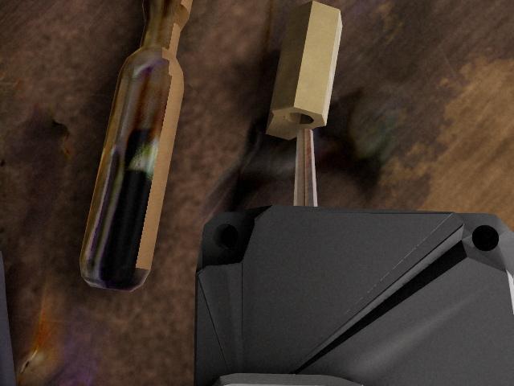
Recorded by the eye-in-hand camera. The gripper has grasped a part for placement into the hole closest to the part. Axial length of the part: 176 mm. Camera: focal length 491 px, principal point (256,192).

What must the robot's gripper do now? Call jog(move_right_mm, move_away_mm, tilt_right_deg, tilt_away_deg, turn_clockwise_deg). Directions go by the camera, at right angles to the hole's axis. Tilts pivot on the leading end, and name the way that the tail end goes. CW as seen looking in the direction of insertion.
jog(-3.1, -3.4, -10, 0, 0)
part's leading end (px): (304,131)
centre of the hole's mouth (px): (298,118)
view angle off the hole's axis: 69°
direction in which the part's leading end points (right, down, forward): [0.02, -0.98, 0.21]
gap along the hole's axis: 3.4 mm
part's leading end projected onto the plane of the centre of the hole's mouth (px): (306,122)
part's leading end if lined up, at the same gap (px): (297,126)
